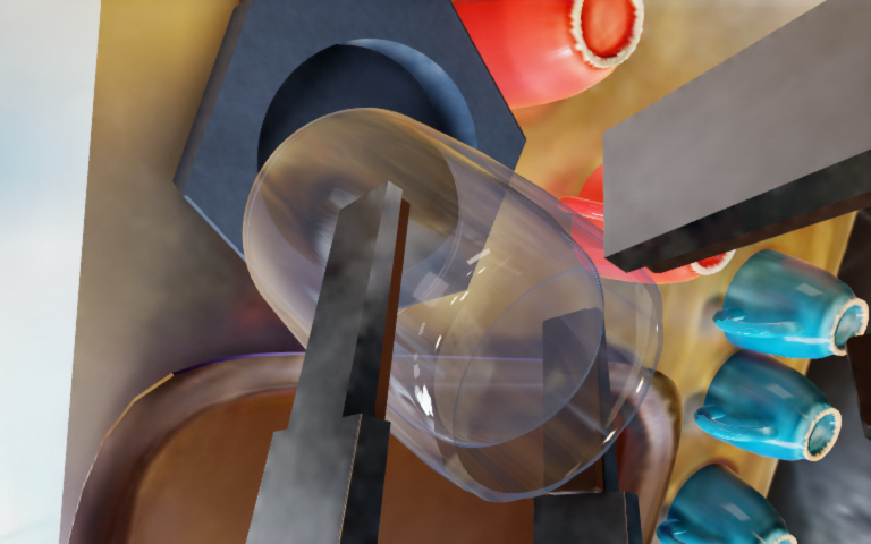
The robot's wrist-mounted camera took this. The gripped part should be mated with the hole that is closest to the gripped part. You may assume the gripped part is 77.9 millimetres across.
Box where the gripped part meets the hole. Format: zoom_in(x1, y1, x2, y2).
zoom_in(120, 0, 650, 530)
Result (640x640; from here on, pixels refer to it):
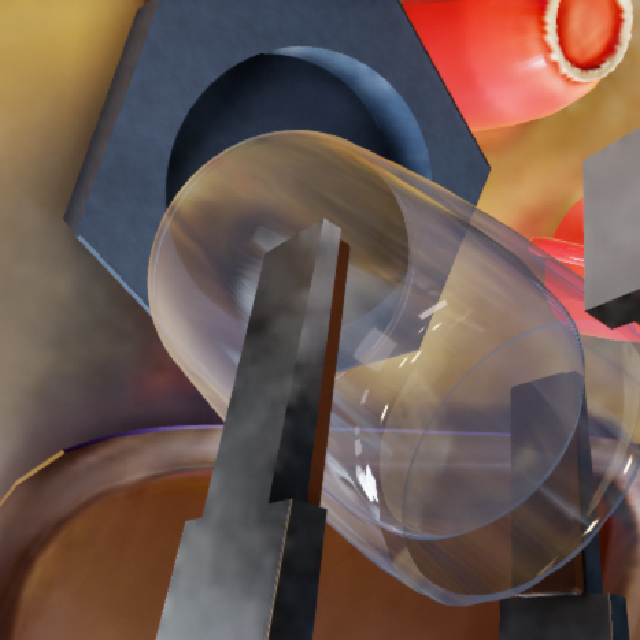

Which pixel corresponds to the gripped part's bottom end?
[291, 273]

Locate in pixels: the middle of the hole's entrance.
[310, 198]

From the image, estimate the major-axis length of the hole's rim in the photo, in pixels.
288

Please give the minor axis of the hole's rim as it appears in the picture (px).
265

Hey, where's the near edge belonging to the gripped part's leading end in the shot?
[156, 228]

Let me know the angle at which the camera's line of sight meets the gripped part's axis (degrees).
28

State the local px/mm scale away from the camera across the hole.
3.3

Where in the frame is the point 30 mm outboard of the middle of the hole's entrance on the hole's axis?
[356, 210]

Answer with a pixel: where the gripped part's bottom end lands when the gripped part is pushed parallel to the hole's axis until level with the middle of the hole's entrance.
[281, 268]

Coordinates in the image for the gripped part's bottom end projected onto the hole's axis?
[321, 201]

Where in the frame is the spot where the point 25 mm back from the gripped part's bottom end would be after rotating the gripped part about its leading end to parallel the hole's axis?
[327, 292]

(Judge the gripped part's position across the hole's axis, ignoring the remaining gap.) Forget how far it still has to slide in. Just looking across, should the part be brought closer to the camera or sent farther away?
farther away

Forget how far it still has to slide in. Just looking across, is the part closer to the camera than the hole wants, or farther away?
closer

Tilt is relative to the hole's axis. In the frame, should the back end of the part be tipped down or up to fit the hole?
up

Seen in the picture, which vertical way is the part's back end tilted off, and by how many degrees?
Down, 5°

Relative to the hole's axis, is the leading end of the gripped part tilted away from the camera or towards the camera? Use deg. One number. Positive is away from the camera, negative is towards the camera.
-4

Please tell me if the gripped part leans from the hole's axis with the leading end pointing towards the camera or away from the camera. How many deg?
4° towards
